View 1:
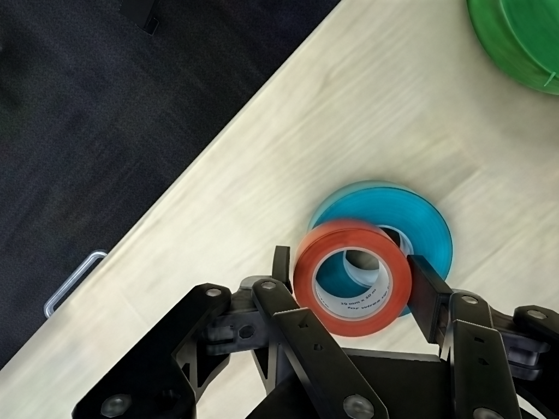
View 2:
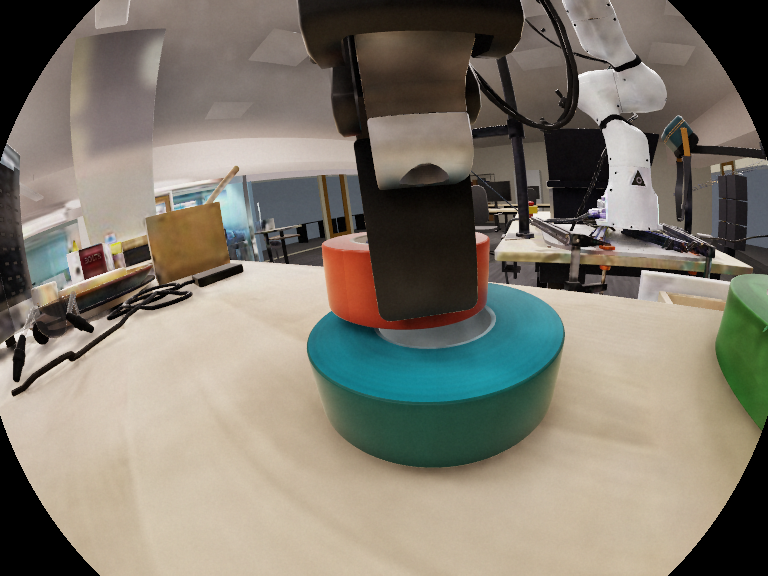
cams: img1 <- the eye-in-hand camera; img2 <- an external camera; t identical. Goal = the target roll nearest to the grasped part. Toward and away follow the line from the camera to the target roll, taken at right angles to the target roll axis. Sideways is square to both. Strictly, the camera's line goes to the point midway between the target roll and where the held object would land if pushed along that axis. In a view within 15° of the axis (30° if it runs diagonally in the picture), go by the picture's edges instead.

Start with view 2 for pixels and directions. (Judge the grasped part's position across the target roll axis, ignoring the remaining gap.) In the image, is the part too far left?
Yes
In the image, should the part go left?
No
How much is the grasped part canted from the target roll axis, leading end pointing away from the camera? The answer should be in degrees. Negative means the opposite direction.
0
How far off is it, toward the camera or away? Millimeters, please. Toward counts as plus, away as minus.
-14.9 mm
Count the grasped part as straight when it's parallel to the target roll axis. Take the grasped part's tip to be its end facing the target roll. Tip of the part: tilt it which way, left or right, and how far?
4° to the right
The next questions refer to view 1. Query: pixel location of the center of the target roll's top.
(378, 257)
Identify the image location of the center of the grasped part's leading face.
(345, 267)
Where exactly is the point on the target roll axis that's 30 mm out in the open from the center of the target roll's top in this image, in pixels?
(393, 287)
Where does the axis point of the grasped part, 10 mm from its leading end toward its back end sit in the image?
(348, 275)
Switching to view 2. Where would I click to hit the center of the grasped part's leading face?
(408, 295)
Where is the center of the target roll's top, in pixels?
(434, 316)
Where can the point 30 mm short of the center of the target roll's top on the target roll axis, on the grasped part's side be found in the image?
(425, 208)
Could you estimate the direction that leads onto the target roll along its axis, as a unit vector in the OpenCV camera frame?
[0.12, 0.95, 0.29]
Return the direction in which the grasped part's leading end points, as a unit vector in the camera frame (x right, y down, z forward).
[0.06, 0.95, 0.30]
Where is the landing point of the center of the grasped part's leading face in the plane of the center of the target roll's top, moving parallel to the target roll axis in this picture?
(409, 300)
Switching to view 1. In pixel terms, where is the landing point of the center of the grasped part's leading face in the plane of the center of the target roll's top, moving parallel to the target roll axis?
(345, 266)
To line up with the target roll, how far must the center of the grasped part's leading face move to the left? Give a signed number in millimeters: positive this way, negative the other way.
-16.5
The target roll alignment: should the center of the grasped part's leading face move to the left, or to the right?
right
